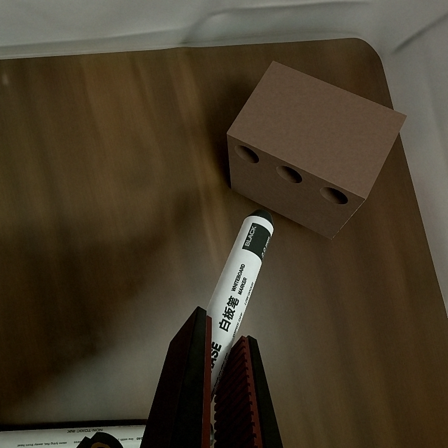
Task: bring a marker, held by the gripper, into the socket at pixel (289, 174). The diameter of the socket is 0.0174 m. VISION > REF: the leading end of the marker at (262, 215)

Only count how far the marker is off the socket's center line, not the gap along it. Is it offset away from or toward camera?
Toward
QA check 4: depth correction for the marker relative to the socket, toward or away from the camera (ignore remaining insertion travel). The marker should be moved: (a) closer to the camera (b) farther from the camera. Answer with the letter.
b
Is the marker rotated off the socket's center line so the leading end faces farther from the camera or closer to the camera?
farther
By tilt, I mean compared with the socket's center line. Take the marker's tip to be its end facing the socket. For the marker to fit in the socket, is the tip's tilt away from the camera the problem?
Yes
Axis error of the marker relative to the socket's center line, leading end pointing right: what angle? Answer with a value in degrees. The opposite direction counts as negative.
-7
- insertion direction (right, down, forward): [0.50, -0.83, 0.24]
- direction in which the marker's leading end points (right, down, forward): [0.35, -0.75, 0.56]
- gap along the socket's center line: 35.3 mm
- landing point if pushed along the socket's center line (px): (291, 164)
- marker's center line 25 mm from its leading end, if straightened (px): (240, 253)
